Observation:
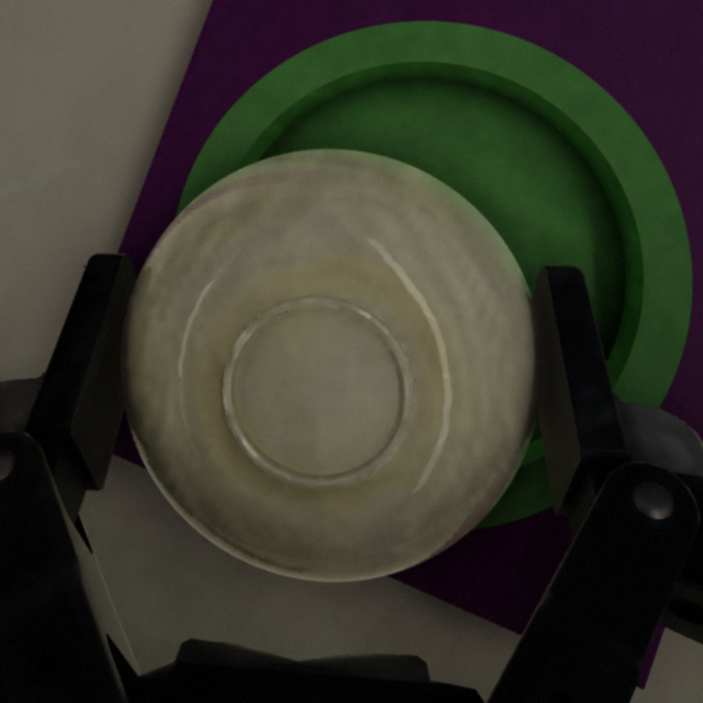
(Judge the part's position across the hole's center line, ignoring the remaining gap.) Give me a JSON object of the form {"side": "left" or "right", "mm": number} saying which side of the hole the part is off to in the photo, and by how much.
{"side": "left", "mm": 17.6}

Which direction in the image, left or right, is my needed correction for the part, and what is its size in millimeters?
Right, 17.6 mm

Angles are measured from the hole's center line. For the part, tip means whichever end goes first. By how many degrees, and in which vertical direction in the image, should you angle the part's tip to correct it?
2° down

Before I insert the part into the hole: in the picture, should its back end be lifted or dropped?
Lifted

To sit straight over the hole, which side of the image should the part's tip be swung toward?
Right

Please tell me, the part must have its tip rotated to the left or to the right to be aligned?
To the right.

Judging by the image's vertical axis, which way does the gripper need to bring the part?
Up
